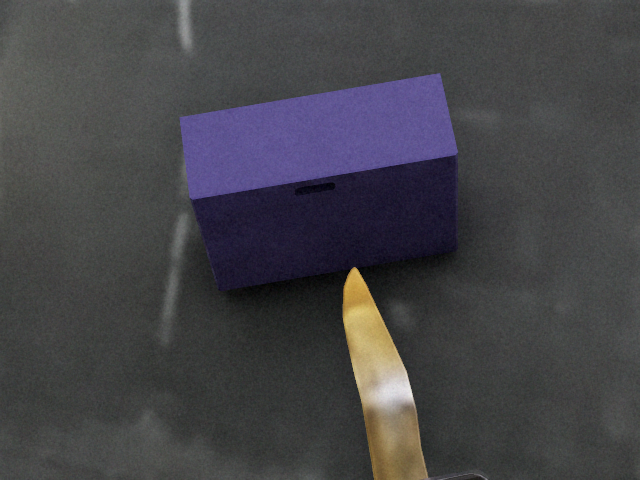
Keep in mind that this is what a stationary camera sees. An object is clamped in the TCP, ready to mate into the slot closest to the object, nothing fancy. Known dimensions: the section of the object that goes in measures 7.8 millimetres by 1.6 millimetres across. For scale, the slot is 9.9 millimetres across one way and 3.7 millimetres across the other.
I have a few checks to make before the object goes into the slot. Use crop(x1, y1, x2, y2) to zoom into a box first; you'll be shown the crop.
crop(150, 130, 430, 410)
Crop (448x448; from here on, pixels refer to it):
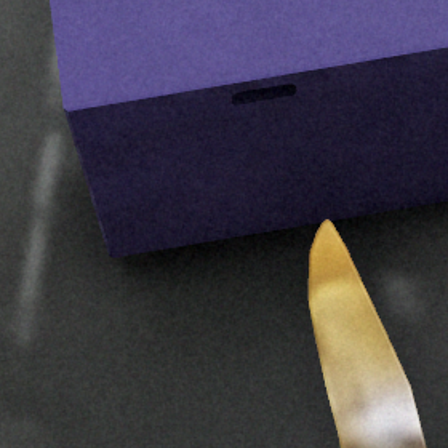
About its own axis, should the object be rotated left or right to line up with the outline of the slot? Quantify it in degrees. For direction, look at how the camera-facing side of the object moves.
3 degrees left
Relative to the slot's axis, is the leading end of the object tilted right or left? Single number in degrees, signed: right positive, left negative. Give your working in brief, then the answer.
Leading end at (324, 218)
30 mm back along its center line: (362, 407)
If it were straight, that would be at (358, 407)
The difference has a component of 3.4 px right
At about 7.17 px/mm, that's 3.4 / 7.17 = 0.5 mm
Its rear end leans asin(0.5 / 30) = 1° that way, so its leading end points left
Answer: -1
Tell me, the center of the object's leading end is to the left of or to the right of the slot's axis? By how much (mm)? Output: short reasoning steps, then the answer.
Leading end at (324, 218), slot at (263, 94)
Gap along the axis ≈ 19.9 mm
Pushed straight in, it lands at (303, 101)
Its miss has a component of 37.8 px right
Scale that way ≈ 6.75 px/mm
Offset = 37.8 / 6.75 = 5.6 mm
Answer: 5.6 mm right
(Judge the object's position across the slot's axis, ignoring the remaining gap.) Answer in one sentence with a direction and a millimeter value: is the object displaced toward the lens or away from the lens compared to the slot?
It is displaced 4.2 mm away from the lens.
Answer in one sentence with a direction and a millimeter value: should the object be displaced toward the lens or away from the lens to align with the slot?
It should be displaced 4.2 mm toward the lens.
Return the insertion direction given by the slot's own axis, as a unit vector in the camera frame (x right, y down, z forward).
[-0.15, -0.87, 0.47]
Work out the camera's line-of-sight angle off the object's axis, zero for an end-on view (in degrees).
64
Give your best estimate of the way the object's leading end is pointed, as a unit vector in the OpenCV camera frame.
[-0.17, -0.87, 0.46]
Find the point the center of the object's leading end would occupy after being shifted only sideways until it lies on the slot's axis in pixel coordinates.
(284, 212)
